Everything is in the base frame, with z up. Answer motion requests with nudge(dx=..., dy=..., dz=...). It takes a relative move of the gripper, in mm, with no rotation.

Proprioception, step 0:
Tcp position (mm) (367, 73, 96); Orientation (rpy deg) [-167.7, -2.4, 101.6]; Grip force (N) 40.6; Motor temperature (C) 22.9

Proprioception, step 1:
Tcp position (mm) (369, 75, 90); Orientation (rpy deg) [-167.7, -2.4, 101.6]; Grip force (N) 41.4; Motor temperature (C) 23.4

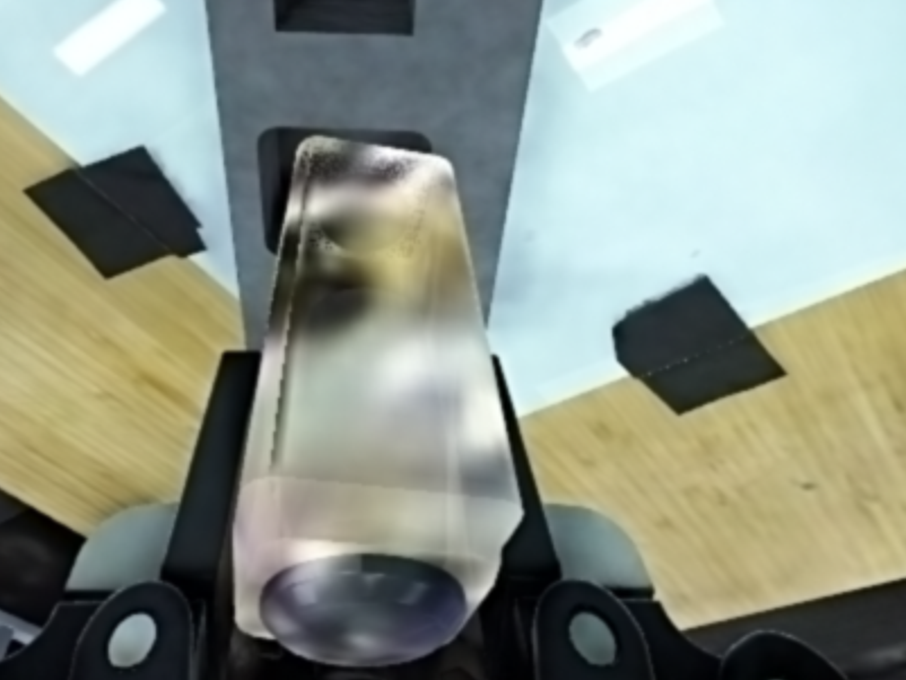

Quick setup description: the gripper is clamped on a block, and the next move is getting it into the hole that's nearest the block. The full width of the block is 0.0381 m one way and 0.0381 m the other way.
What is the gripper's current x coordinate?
369 mm
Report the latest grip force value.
41.4 N
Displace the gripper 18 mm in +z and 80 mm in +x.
nudge(dx=80, dy=0, dz=18)
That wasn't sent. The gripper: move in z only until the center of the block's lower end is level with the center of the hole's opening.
nudge(dx=0, dy=0, dz=-2)
